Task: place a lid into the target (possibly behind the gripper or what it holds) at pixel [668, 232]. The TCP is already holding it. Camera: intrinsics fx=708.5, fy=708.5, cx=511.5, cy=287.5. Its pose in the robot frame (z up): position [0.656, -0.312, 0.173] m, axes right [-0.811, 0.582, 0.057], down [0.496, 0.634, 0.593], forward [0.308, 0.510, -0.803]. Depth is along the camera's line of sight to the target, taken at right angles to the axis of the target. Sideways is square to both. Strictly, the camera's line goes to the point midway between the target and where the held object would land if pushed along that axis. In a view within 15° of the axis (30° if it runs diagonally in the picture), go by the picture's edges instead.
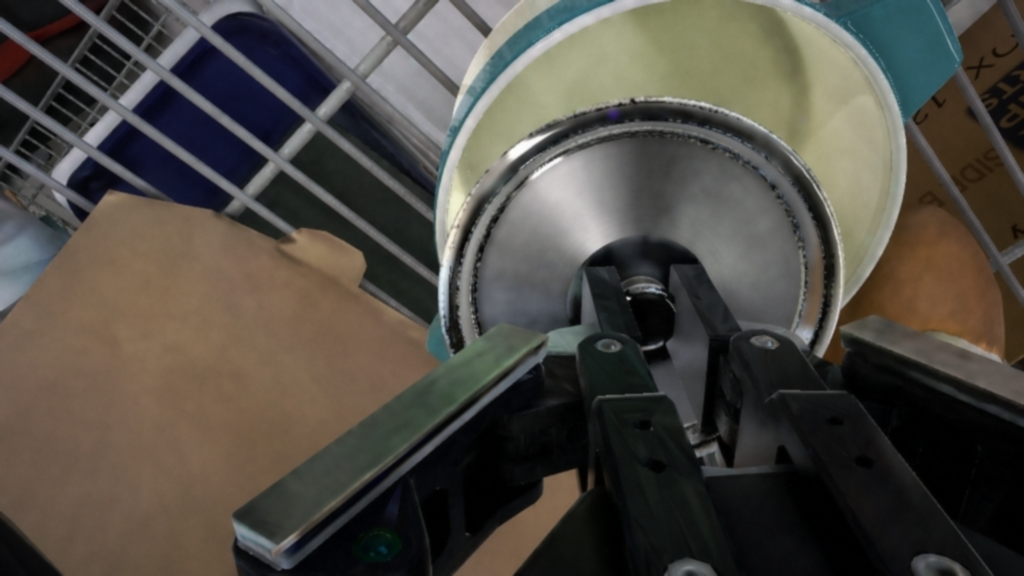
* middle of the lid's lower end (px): [636, 296]
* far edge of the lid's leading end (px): [691, 429]
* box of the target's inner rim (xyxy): [444, 1, 897, 392]
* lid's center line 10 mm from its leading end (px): [642, 313]
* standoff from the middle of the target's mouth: 20 mm
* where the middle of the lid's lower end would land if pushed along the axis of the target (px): [622, 253]

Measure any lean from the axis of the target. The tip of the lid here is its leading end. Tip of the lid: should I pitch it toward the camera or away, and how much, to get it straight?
Toward, 14°

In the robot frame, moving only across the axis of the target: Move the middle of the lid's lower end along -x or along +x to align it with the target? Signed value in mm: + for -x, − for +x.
13

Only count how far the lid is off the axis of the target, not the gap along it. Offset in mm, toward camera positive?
-1 mm

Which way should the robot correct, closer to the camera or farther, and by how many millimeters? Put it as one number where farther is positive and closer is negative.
-1 mm

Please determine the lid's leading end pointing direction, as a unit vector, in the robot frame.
[0.08, 0.23, -0.97]

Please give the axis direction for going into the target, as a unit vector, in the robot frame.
[0.00, 0.00, -1.00]

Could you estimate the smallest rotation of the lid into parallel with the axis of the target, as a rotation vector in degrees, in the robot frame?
[-13, 4, 0]

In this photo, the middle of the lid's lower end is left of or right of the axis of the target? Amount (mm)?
left, 13 mm

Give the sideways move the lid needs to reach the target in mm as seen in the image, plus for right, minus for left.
+13 mm
